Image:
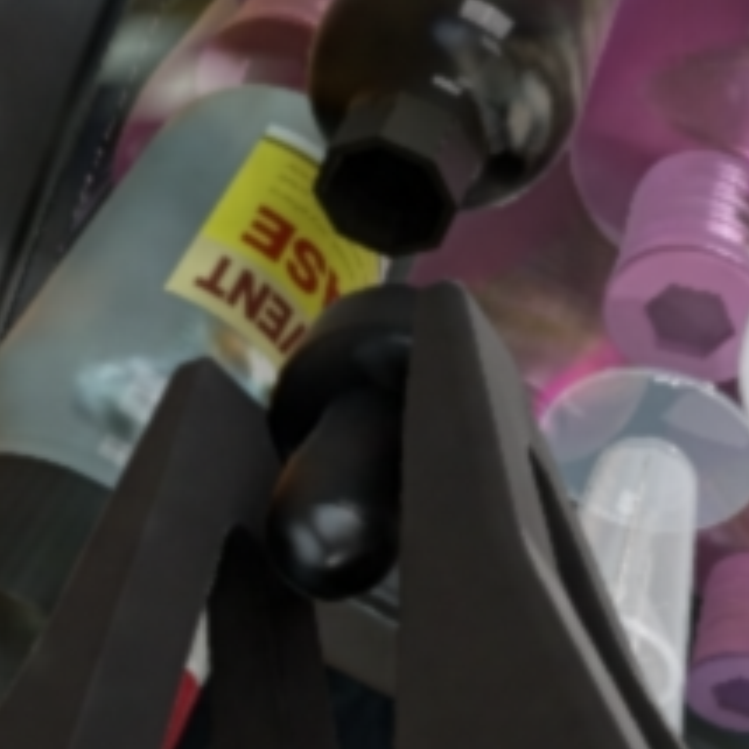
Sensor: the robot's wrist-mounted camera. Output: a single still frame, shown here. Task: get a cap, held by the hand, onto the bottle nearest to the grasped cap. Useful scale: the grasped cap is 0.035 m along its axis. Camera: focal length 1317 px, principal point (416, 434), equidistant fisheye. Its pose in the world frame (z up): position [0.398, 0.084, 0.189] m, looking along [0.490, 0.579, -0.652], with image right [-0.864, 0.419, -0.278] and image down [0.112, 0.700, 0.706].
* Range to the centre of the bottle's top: 14.8 cm
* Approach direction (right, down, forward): [0.28, -0.71, 0.65]
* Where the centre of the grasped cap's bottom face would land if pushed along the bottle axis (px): (458, 247)
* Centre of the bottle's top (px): (383, 199)
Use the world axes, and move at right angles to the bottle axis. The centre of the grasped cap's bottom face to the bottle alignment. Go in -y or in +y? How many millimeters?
-y, 8.4 mm
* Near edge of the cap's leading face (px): (446, 291)
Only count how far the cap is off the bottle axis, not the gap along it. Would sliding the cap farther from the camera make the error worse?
Yes
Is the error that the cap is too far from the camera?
Yes
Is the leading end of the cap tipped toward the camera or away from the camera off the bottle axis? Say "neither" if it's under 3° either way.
Away
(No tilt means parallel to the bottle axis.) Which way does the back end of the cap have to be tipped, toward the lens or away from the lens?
Away from the lens
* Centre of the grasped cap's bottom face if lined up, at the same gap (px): (316, 329)
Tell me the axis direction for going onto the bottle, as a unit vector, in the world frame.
[0.00, 0.00, -1.00]
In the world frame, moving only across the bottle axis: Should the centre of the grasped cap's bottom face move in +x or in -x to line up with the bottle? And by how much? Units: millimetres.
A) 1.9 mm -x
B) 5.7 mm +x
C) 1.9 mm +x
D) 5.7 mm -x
B
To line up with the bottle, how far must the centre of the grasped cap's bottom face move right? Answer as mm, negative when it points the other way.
-9.9
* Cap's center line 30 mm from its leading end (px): (334, 532)
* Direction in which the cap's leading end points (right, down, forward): [0.17, -0.44, 0.88]
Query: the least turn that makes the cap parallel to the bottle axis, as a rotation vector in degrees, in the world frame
[-16, 14, 0]
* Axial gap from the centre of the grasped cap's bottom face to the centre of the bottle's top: 22.4 mm
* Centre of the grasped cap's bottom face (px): (401, 382)
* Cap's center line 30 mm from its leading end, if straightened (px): (302, 617)
